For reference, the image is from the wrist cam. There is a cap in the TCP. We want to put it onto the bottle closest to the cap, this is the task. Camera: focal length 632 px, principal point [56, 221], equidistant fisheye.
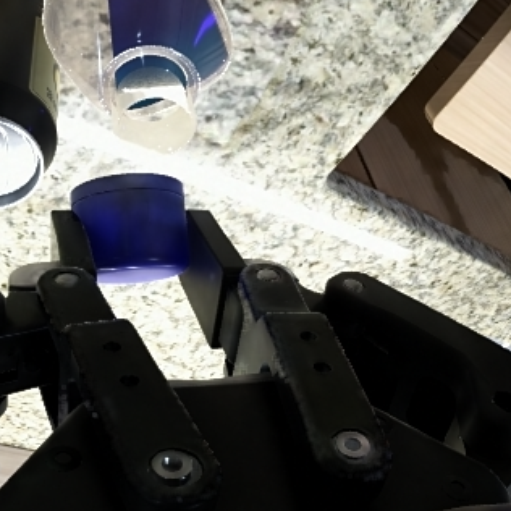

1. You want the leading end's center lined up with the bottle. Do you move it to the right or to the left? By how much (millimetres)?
10.0 mm right

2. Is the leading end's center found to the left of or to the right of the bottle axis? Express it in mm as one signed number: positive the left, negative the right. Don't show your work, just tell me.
10.0

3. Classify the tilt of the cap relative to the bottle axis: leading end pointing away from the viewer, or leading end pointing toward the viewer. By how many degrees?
29 degrees toward

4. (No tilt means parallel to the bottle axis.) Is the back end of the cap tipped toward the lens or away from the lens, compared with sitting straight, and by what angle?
Away from the lens, 29°

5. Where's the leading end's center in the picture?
[126, 190]

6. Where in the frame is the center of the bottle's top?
[154, 126]

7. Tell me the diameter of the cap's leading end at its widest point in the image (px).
114

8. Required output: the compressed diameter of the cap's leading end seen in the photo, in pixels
33

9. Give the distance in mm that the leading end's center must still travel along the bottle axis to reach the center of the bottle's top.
25.6 mm

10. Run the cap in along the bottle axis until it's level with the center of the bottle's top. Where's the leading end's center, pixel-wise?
[121, 130]

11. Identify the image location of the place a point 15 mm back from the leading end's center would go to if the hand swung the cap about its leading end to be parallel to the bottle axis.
[129, 232]

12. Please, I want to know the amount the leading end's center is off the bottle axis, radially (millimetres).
10.0
